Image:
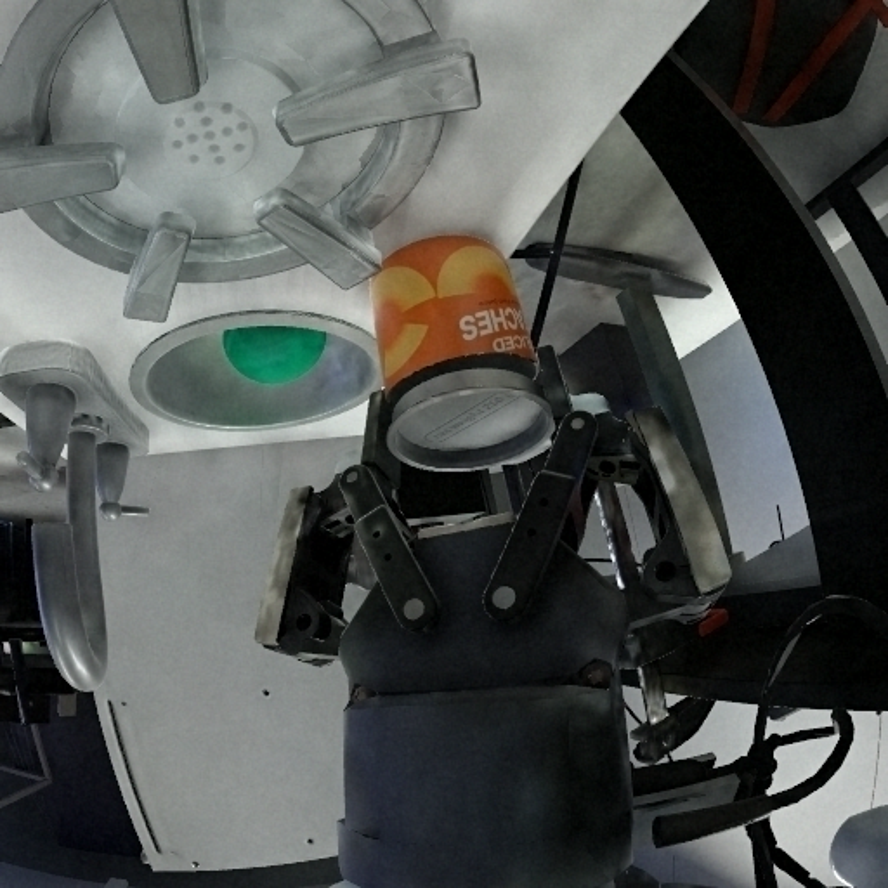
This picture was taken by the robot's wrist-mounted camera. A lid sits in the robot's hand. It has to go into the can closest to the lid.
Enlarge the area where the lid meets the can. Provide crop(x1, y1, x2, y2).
crop(260, 220, 590, 550)
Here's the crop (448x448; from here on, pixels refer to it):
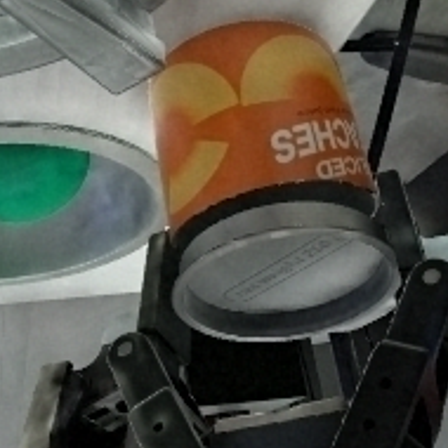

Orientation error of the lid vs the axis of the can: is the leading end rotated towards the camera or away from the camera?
away

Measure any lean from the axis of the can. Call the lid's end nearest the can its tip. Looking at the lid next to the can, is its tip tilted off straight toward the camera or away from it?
Its tip is tilted off away from the camera.

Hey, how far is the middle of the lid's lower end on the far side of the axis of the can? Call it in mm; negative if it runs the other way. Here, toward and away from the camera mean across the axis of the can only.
-6.0

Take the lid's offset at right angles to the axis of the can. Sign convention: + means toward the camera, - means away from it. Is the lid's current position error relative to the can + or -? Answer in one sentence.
The error is +.

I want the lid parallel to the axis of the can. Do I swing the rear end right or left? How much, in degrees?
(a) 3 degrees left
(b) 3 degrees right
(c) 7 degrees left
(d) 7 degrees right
b

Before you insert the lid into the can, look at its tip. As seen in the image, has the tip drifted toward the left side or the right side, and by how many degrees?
The right side, 3 degrees

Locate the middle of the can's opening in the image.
(276, 228)

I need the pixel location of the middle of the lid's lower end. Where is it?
(284, 264)

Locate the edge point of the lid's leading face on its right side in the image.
(387, 247)

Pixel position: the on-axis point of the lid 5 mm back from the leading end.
(287, 279)

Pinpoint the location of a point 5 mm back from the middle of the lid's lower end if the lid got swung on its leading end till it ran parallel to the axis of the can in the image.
(288, 281)

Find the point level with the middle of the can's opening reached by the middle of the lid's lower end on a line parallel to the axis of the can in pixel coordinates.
(275, 221)
